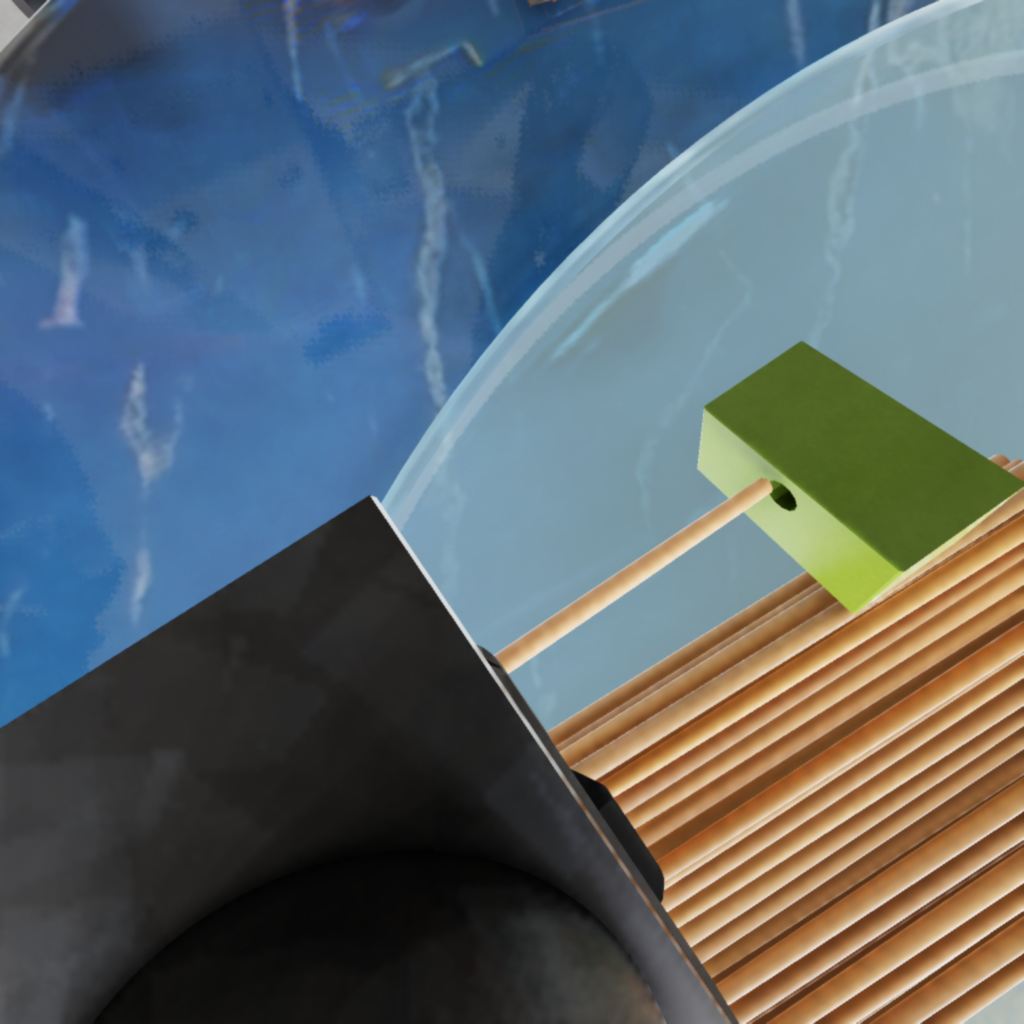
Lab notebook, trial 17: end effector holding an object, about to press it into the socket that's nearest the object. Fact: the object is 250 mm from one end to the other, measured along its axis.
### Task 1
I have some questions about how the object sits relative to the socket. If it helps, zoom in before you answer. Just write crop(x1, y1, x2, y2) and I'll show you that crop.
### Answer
crop(710, 390, 850, 530)
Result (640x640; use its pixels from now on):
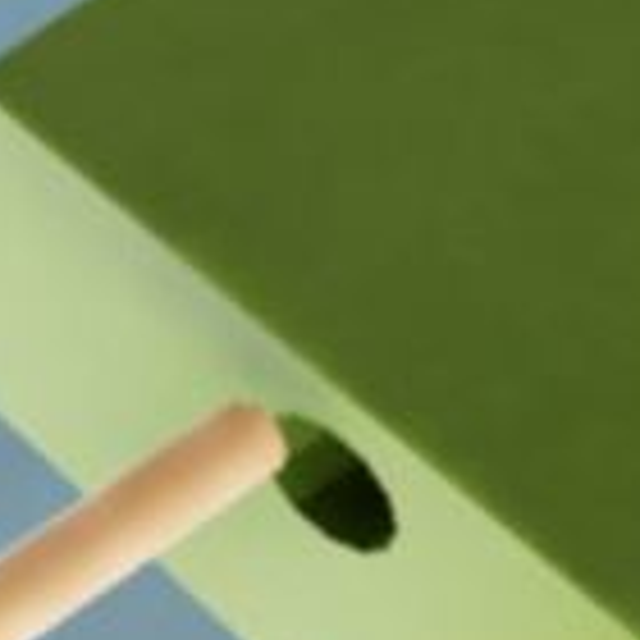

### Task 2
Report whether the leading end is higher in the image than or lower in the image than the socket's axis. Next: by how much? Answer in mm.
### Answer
higher, 5.1 mm

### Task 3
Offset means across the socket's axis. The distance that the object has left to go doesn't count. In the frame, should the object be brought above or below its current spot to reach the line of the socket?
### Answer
Below

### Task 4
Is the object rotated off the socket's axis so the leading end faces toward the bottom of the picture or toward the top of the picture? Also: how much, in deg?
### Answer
0°

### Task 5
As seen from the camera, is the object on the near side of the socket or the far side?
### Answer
near

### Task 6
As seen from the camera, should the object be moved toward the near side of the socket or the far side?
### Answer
far

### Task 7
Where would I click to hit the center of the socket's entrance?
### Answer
(326, 483)

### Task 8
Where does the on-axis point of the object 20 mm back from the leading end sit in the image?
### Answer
(11, 599)

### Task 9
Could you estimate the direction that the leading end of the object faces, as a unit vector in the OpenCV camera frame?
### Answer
[0.83, -0.55, 0.05]

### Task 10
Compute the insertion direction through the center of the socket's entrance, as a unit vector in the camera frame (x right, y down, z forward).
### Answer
[0.83, -0.56, 0.05]

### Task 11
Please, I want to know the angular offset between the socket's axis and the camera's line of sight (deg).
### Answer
63°

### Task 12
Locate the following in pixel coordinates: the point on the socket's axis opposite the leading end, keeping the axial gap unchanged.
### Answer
(284, 512)

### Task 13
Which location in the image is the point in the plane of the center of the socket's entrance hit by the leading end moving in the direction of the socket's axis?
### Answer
(306, 399)
